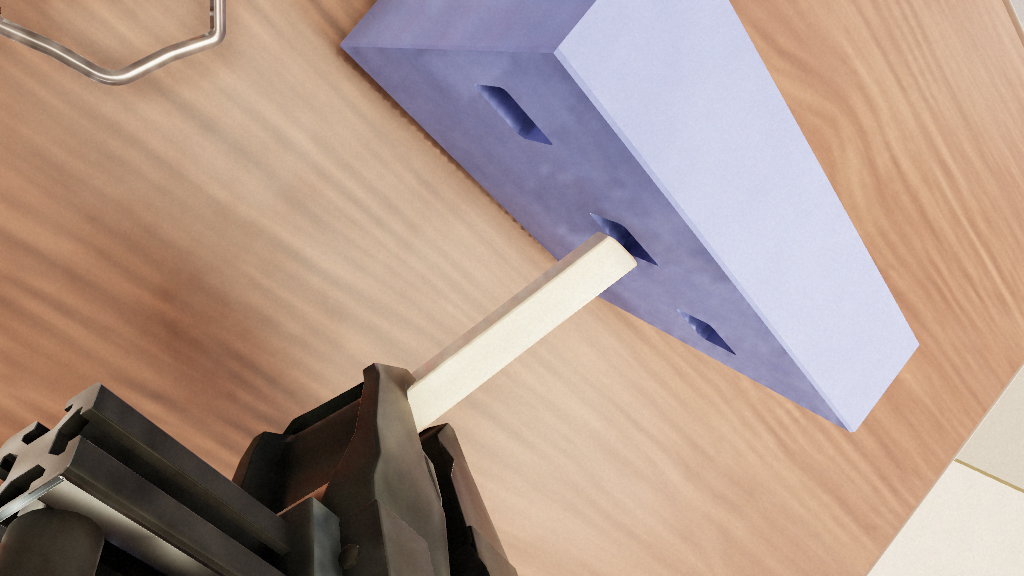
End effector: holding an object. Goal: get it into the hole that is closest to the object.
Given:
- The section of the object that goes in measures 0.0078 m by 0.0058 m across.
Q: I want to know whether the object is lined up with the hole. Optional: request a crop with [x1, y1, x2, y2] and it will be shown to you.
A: [490, 150, 770, 430]
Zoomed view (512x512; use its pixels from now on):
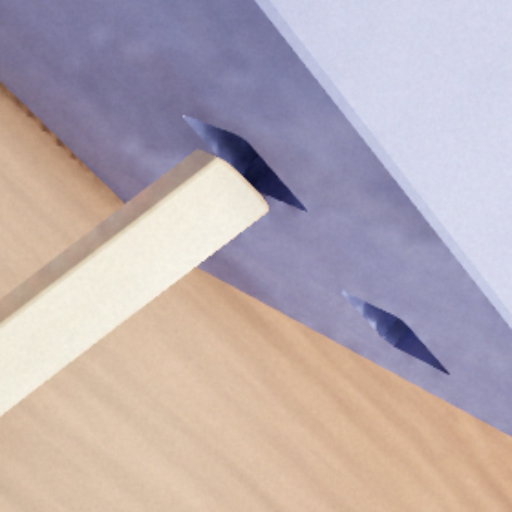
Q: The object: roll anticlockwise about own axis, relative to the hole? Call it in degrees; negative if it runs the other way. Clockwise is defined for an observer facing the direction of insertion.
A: +13.8
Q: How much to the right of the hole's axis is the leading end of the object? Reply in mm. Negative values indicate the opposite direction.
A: +0.4
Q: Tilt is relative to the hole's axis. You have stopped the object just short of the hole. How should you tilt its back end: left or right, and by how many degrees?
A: Right, 13.1°
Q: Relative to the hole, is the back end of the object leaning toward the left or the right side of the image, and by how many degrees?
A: Toward the left side, 13.1 degrees
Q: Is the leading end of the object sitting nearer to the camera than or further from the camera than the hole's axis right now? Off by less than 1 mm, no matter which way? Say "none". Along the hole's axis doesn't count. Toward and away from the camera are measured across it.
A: nearer
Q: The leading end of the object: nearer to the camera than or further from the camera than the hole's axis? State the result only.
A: nearer
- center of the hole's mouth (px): [244, 163]
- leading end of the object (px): [241, 174]
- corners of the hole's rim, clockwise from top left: [178, 113], [243, 137], [310, 213], [244, 185]
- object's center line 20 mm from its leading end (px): [76, 303]
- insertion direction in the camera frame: [0.62, -0.78, 0.08]
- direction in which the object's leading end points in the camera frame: [0.79, -0.62, 0.06]
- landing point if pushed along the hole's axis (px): [254, 156]
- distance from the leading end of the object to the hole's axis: 4.6 mm
